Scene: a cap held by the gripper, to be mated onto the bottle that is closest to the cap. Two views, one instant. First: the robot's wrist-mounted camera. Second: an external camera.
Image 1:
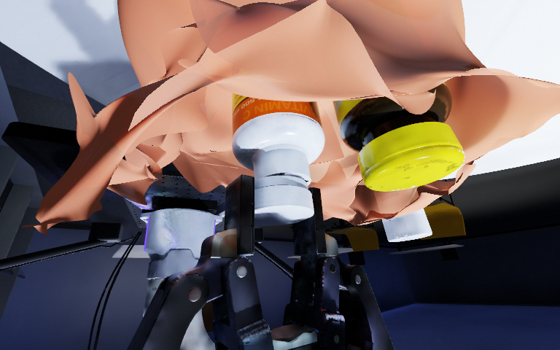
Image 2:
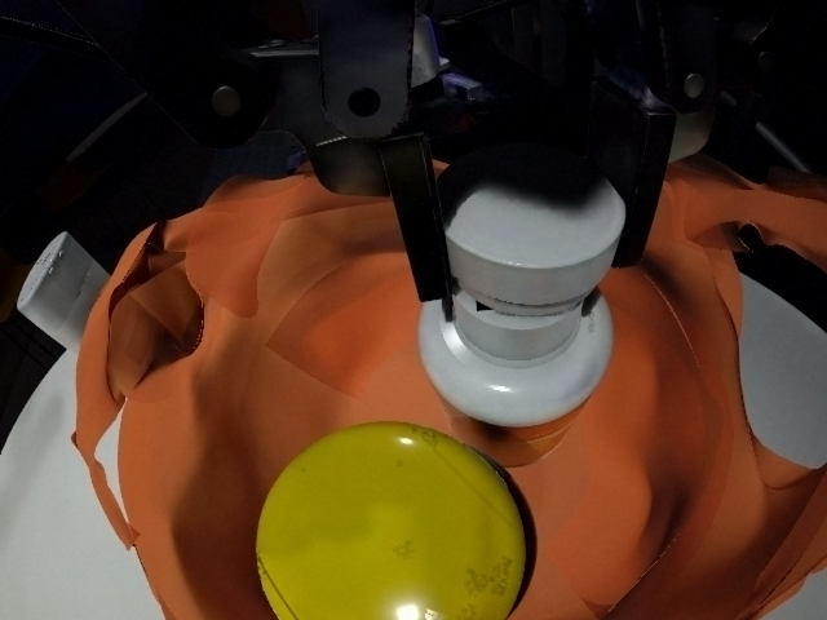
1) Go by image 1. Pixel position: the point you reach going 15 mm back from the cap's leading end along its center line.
(277, 214)

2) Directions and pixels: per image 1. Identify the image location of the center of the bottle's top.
(282, 184)

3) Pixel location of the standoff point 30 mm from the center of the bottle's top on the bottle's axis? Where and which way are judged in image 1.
(288, 238)

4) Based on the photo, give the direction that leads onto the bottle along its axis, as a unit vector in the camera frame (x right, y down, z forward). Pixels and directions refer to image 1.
[-0.10, -0.91, 0.41]

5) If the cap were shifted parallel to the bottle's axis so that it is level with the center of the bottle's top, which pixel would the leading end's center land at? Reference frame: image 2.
(525, 253)

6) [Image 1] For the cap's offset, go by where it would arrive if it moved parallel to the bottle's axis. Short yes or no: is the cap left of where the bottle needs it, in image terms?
Yes

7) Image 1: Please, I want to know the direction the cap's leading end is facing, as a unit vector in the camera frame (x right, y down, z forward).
[-0.08, -0.90, 0.42]

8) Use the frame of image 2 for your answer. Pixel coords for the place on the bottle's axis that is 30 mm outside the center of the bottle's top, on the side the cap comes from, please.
(519, 152)

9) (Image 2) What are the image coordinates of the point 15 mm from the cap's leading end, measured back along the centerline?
(528, 197)

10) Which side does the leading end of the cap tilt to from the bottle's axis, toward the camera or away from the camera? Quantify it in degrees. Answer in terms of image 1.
away, 1 degree

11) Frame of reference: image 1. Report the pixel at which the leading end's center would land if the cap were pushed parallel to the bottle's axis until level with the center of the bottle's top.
(275, 186)

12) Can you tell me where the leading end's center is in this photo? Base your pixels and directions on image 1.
(275, 189)

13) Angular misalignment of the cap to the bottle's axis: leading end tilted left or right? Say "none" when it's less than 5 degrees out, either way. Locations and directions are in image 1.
none

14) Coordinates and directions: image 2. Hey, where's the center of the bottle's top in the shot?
(519, 267)

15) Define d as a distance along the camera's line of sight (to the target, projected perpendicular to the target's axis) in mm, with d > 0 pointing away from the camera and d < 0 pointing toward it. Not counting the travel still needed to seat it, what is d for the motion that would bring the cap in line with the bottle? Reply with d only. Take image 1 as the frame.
-1.7

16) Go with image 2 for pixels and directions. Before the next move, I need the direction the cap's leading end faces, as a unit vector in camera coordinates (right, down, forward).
[0.18, 0.56, 0.81]

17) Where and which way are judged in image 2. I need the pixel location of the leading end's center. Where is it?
(525, 248)
